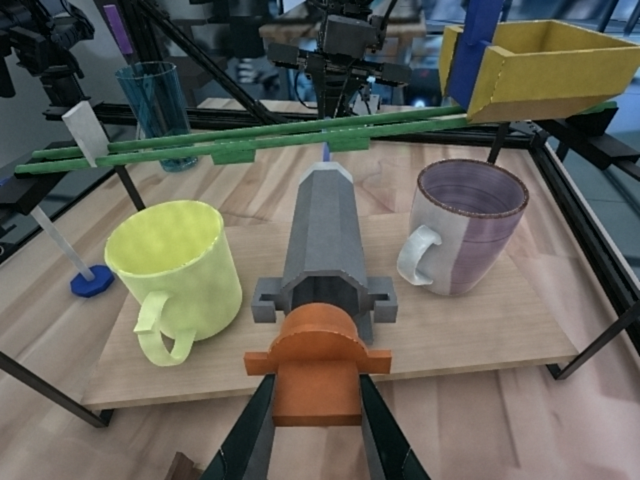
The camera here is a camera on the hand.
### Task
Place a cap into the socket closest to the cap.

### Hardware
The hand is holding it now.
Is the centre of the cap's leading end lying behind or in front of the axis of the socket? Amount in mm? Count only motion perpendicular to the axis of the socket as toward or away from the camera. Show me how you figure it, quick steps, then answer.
Leading end at (318, 329), socket at (324, 302)
Gap along the axis ≈ 20.7 mm
Pushed straight in, it lands at (319, 299)
Its miss has a component of 3.3 px toward the viewer
Scale that way ≈ 1.26 px/mm
Offset = 3.3 / 1.26 = 2.6 mm
So: in front, 2.6 mm
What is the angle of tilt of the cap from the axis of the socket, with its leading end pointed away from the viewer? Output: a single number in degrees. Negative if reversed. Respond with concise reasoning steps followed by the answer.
Leading end at (318, 329)
30 mm back along its center line: (317, 383)
If it were straight, that would be at (316, 386)
The difference has a component of 2.7 px toward the viewer
At about 1.3 px/mm, that's 2.7 / 1.3 = 2.1 mm
Its tail end leans asin(2.1 / 30) = 4° that way, so its leading end points away from the viewer
So: 4
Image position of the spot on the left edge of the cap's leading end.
(282, 328)
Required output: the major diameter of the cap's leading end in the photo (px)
72 px
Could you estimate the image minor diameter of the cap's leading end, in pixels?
51 px
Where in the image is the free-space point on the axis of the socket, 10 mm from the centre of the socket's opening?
(324, 316)
